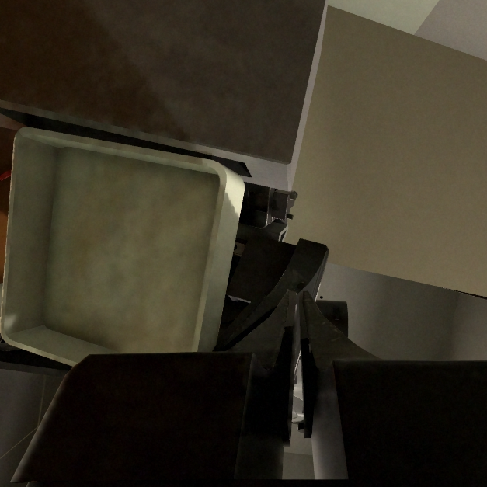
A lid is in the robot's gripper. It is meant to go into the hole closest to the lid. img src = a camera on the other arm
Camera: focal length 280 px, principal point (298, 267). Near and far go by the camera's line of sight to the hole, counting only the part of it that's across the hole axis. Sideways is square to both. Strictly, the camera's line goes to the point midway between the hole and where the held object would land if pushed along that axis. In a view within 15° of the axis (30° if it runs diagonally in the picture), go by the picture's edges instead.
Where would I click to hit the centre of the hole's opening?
(129, 144)
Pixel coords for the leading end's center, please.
(132, 150)
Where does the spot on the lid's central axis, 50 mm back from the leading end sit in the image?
(114, 288)
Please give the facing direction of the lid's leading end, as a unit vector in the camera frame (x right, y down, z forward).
[0.21, -0.97, -0.13]
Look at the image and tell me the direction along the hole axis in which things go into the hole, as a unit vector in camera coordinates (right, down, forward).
[0.21, -0.98, -0.05]
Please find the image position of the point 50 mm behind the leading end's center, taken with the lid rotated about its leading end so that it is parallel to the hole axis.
(106, 290)
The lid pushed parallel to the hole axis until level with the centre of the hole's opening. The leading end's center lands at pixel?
(133, 146)
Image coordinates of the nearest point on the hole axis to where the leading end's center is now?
(128, 148)
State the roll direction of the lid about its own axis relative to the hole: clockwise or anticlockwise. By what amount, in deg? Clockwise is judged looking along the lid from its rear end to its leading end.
Anticlockwise, 11 degrees
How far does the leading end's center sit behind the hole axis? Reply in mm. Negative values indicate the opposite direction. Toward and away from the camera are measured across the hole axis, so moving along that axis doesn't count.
1.1
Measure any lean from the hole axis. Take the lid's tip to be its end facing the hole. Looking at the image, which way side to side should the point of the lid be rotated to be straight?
Right
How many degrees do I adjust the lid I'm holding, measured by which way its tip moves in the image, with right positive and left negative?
3°
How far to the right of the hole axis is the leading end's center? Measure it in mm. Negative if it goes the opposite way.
1.3
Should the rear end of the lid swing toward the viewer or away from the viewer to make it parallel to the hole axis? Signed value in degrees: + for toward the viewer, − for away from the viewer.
4
